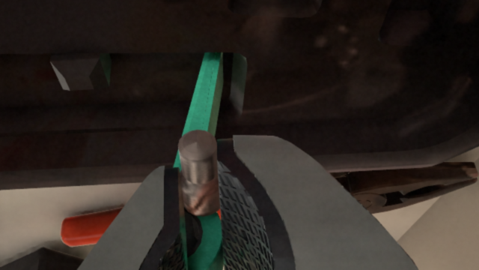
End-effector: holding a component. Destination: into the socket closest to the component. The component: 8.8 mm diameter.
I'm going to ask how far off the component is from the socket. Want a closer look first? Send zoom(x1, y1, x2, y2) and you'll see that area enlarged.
zoom(80, 60, 290, 270)
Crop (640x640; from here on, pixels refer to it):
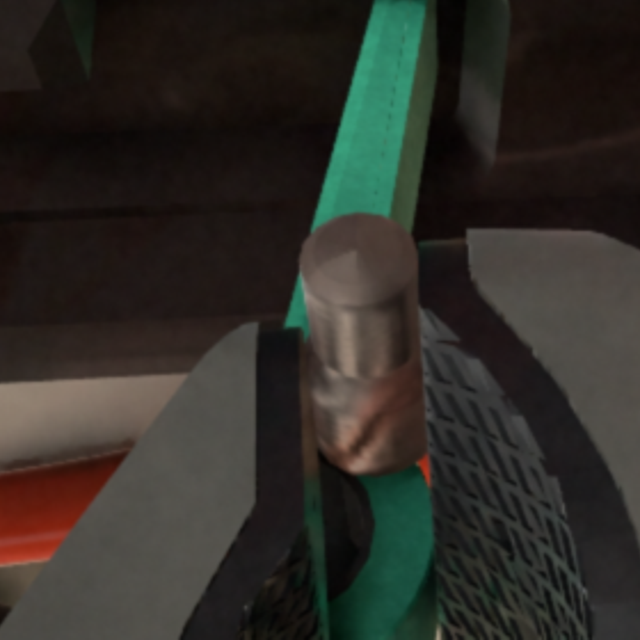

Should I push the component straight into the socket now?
No. Swing the component's tail end 6° closer to the camera, pivoting on its leading end. Move the component 7.7 mm left and 5.6 mm closer to the camera. Then push it straight in.

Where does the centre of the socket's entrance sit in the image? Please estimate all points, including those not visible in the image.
(281, 528)

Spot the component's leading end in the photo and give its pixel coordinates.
(377, 428)

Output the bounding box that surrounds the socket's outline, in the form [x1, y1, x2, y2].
[198, 453, 364, 608]

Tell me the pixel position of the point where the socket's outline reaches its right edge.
(362, 512)

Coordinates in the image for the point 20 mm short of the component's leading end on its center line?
(357, 252)

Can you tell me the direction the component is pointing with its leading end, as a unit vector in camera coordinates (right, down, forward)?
[0.00, 0.63, 0.78]

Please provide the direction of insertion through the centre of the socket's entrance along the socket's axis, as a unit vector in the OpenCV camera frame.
[-0.01, 0.55, 0.84]

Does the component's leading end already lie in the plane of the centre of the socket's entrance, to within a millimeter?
yes

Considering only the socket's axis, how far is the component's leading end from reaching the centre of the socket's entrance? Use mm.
0.8 mm

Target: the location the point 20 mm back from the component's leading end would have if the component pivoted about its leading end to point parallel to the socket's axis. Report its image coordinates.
(360, 279)

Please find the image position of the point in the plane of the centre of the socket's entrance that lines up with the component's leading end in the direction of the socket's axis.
(377, 433)

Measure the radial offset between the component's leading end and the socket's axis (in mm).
9.5 mm
